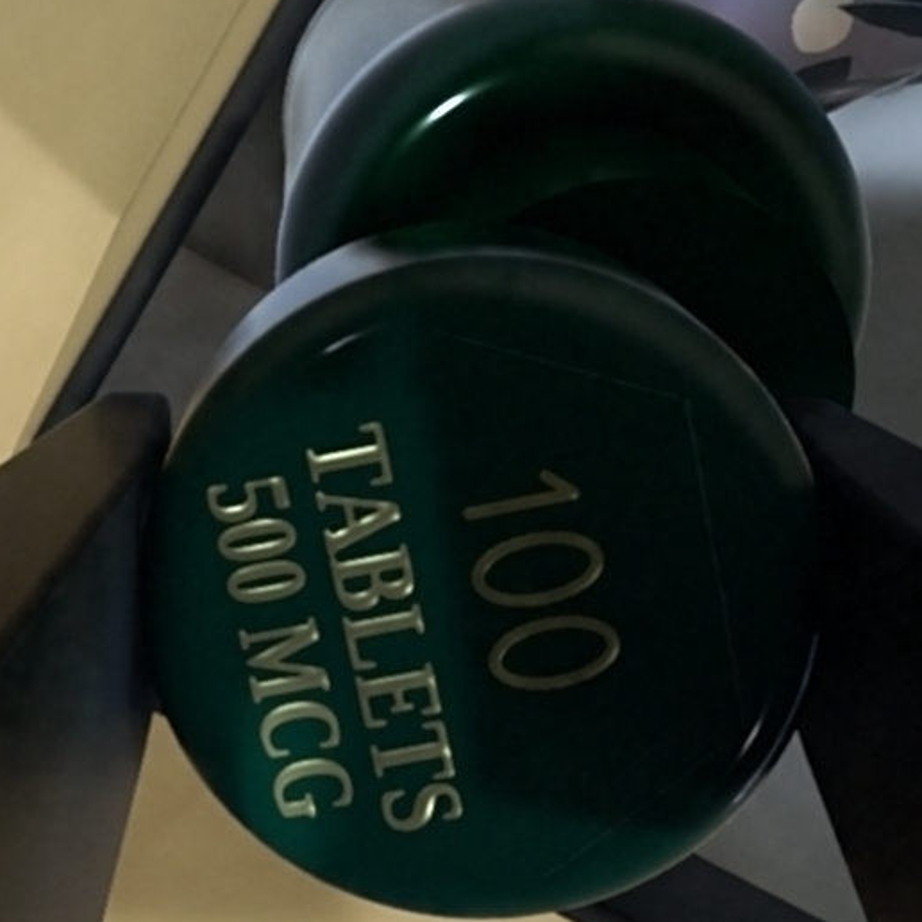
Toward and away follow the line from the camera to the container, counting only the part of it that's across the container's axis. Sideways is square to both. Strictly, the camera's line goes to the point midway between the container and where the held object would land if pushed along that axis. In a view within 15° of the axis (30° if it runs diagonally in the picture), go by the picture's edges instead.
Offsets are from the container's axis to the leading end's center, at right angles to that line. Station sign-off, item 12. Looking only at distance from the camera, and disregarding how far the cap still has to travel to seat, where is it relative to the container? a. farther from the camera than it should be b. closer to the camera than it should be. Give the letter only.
a

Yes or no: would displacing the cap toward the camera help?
Yes

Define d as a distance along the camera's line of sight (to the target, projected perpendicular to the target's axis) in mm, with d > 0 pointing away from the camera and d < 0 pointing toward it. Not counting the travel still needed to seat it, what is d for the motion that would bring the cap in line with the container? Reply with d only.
-1.3

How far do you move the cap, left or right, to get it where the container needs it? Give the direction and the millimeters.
13.7 mm right

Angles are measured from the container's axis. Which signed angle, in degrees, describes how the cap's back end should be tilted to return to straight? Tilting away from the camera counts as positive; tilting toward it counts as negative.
+6.1°

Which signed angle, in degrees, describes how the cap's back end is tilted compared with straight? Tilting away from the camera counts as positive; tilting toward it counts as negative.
-6.1°
